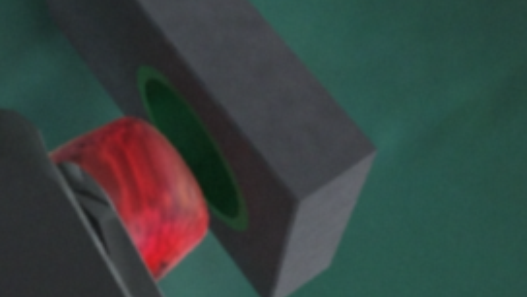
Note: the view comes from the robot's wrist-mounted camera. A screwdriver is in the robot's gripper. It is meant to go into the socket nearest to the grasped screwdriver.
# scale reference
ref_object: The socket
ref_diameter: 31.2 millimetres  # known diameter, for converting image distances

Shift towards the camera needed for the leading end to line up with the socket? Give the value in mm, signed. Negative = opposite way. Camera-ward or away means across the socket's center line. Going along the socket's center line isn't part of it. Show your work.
Leading end at (170, 172), socket at (190, 148)
Gap along the axis ≈ 7.4 mm
Pushed straight in, it lands at (203, 150)
Its miss has a component of 9.7 px nearer to the camera
Scale that way ≈ 1.3 px/mm
Offset = 9.7 / 1.3 = 7.5 mm
Final answer: -7.5
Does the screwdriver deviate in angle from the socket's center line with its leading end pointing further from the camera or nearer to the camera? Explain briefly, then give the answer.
If it were straight, the screwdriver would be seen about 78° from end-on
It's seen about 73° from end-on
Its back end leans 78 - 73 = 5° nearer to the camera, so its leading end points further from the camera
Final answer: further
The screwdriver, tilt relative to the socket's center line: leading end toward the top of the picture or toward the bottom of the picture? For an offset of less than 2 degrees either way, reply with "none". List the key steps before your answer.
Leading end at (170, 172)
10 mm back along its center line: (126, 202)
If it were straight, that would be at (124, 201)
The difference has a component of 1.3 px toward the bottom of the picture
At about 5.58 px/mm, that's 1.3 / 5.58 = 0.2 mm
Its back end leans asin(0.2 / 10) = 1° that way, so its leading end points toward the top of the picture
Final answer: none
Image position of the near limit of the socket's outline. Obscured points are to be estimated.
(208, 137)
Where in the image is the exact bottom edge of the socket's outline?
(235, 218)
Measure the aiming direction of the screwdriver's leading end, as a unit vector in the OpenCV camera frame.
[0.79, -0.52, 0.32]
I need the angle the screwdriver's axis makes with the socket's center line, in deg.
5
